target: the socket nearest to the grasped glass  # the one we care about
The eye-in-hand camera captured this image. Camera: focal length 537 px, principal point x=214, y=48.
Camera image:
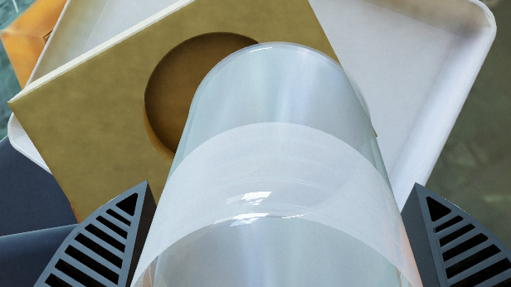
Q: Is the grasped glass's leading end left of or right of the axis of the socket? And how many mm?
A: Right, 16.9 mm
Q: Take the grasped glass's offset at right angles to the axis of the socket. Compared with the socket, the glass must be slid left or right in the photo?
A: Left
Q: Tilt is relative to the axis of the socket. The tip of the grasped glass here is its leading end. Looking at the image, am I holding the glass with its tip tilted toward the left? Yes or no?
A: No
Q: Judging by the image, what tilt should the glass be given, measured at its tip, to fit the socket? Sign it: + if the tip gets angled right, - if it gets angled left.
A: -13°
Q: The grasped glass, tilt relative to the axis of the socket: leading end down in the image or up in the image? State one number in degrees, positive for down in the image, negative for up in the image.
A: -1
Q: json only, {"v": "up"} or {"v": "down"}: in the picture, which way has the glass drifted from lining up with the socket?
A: {"v": "up"}
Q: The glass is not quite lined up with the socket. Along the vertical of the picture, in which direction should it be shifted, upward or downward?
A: Downward
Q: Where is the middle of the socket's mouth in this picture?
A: x=219, y=107
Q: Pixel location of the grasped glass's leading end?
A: x=277, y=131
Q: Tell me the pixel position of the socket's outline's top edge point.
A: x=219, y=31
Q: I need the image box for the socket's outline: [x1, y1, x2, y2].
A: [143, 31, 294, 181]
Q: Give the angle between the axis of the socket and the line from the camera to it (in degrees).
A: 15°
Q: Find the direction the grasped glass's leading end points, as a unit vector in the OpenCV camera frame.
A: [0.12, -0.14, 0.98]
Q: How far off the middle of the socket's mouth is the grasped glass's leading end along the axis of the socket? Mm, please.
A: Hard to tell when looking along the axis: probably 40 to 65 mm. A look from the side would help.
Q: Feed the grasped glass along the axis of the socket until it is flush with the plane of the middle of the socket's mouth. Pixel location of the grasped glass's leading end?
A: x=256, y=104
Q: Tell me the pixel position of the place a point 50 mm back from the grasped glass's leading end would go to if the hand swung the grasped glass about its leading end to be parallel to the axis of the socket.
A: x=316, y=180
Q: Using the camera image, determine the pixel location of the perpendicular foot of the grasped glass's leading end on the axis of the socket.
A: x=232, y=135
